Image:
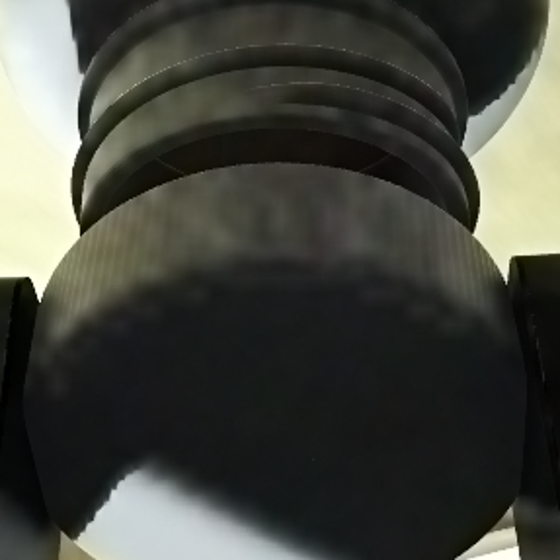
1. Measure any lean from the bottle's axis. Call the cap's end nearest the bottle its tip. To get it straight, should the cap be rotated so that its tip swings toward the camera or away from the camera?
Toward the camera
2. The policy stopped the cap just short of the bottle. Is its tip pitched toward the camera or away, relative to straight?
Its tip is pitched away from the camera.
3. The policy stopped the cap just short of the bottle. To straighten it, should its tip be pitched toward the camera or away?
Its tip should be pitched toward the camera.
